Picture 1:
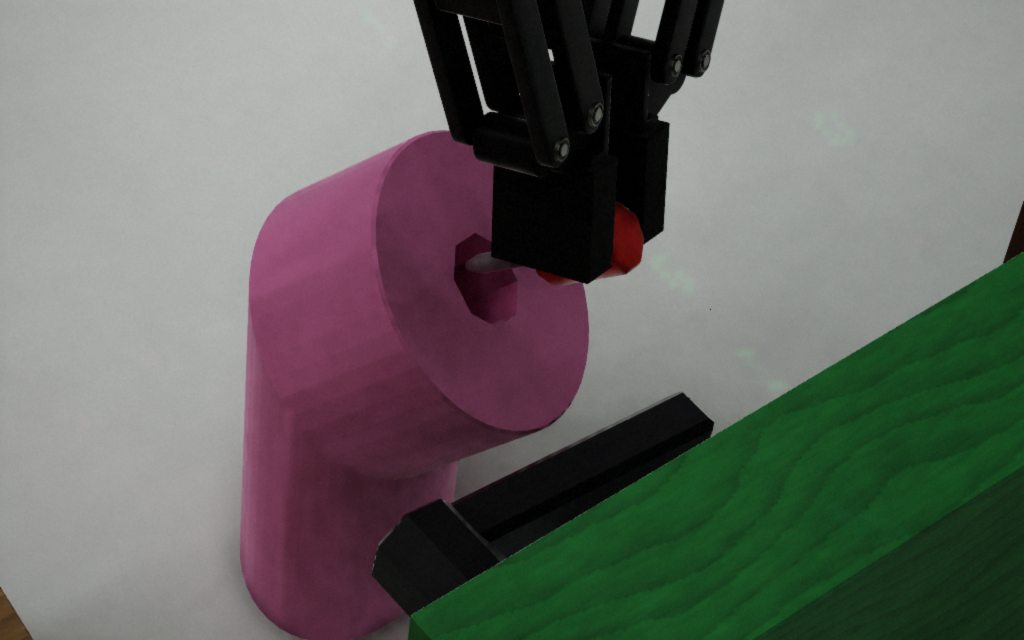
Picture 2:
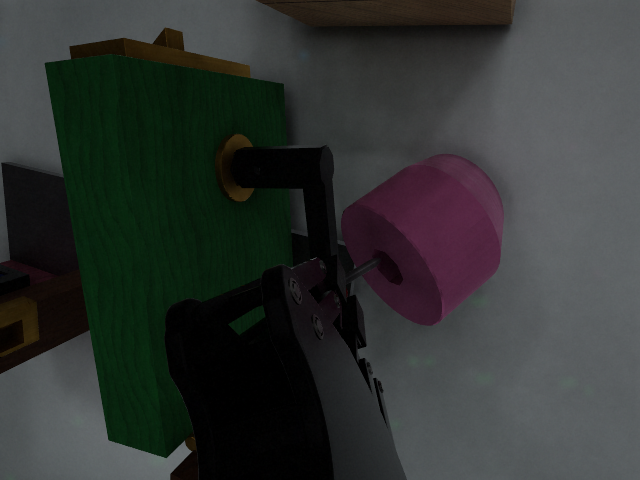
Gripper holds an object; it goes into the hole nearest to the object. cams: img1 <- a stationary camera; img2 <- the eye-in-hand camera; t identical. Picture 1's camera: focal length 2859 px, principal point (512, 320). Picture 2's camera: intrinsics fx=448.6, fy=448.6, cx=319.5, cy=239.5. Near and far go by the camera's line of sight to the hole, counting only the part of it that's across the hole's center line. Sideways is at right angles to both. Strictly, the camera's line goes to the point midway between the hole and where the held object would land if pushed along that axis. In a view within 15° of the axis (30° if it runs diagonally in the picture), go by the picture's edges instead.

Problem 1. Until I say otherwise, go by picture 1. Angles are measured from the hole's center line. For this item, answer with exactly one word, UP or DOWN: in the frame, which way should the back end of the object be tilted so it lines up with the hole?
UP
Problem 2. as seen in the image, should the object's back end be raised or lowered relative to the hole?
it should be raised.
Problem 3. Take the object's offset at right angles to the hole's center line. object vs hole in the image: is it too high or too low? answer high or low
high
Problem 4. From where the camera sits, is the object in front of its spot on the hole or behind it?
in front
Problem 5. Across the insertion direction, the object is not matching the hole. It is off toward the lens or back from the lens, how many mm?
Toward the lens, 8 mm.
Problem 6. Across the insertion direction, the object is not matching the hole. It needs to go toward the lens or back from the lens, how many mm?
Back from the lens, 8 mm.
